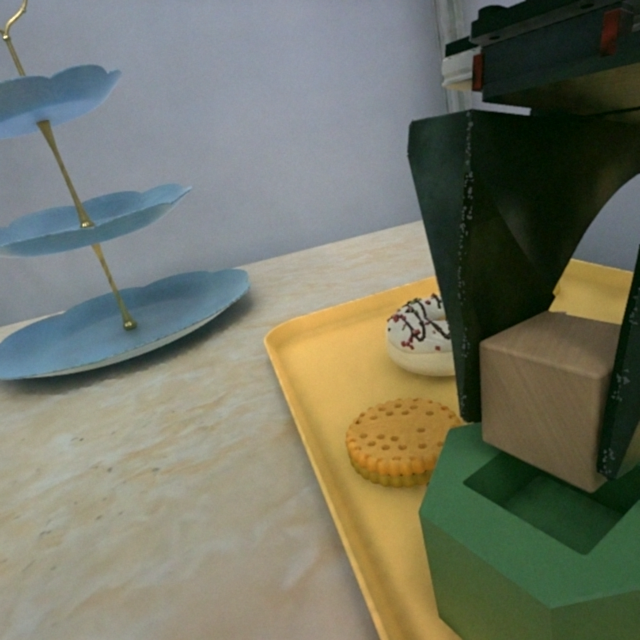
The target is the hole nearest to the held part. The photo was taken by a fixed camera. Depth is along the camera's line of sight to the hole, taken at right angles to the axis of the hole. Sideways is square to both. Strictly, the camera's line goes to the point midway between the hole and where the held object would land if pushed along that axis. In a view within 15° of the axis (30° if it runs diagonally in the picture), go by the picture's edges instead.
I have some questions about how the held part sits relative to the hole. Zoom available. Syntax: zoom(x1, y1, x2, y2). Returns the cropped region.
zoom(300, 210, 640, 550)
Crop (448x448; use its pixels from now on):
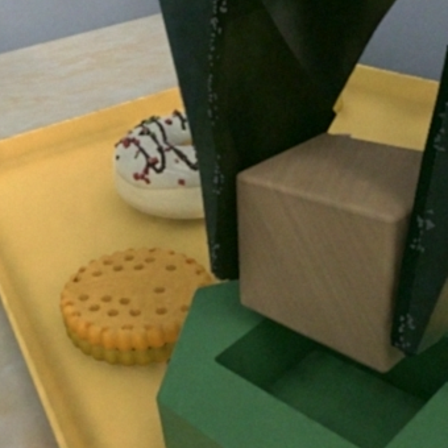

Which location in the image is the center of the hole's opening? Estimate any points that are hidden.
[337, 355]

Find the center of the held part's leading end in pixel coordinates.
[348, 304]

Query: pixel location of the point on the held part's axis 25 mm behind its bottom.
[352, 189]

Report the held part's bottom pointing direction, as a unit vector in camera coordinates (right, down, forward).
[0.14, 0.94, 0.32]

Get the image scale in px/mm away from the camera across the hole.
3.7

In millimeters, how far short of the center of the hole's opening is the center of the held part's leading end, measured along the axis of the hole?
2.7 mm

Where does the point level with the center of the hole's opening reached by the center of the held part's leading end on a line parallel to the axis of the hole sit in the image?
[349, 316]

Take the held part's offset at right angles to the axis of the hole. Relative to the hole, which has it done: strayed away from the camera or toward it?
away

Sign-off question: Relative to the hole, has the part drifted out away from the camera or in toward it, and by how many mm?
Out away from the camera, 11.8 mm

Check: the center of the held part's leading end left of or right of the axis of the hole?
Right

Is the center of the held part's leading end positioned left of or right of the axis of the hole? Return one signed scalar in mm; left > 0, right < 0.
-2.5

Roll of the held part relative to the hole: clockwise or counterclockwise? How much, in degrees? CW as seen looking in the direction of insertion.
Counterclockwise, 1 deg

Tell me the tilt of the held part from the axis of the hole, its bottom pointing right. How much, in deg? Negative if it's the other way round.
-4

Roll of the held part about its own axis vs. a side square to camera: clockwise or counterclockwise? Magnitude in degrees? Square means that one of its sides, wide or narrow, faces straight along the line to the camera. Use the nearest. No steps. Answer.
Clockwise, 29 deg

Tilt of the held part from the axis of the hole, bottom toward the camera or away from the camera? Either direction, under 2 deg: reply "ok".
Toward
